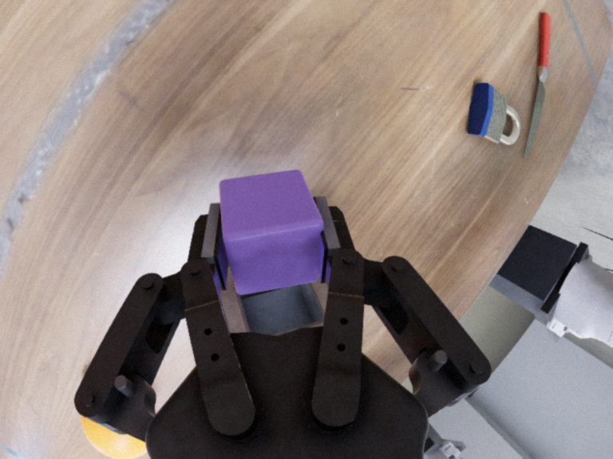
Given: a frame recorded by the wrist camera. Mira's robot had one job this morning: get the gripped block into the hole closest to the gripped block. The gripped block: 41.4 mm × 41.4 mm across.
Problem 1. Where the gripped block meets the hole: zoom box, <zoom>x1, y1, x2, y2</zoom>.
<zoom>160, 150, 390, 380</zoom>
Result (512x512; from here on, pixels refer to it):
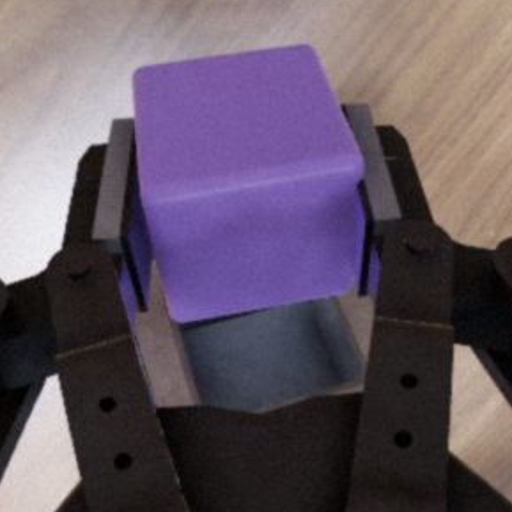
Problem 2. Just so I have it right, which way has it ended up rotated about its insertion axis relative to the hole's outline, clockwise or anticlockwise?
Clockwise
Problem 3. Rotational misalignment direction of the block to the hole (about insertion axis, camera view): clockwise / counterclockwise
clockwise
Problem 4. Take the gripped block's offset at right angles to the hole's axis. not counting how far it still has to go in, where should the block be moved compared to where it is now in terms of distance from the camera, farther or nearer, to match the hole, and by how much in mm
nearer, 8.4 mm
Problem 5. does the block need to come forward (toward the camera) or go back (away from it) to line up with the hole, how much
forward, 8.4 mm
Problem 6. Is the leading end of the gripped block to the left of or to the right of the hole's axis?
left
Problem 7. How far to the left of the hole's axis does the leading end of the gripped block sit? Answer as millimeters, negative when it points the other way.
2.2
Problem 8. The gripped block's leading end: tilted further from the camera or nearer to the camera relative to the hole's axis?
nearer
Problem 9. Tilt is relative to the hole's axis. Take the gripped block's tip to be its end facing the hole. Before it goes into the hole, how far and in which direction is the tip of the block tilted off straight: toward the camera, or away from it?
3° toward the camera
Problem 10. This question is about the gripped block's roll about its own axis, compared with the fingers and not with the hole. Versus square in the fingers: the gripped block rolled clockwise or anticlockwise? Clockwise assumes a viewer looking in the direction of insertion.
anticlockwise
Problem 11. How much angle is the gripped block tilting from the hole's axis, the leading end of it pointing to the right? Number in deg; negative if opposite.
1
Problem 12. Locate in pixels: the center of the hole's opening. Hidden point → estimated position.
x=262, y=332
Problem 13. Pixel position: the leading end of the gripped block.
x=247, y=243
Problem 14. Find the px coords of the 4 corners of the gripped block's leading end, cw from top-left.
x=156, y=196, x=310, y=171, x=353, y=294, x=173, y=327
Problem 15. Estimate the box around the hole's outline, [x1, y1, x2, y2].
[167, 251, 365, 424]
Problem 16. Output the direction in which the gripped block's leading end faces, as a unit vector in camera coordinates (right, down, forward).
[-0.03, 0.71, 0.70]
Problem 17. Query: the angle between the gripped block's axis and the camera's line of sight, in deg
40 deg
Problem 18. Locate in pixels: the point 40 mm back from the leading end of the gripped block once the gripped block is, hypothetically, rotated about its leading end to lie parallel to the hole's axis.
x=240, y=119
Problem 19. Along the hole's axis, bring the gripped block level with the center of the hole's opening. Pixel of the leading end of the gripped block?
x=252, y=306
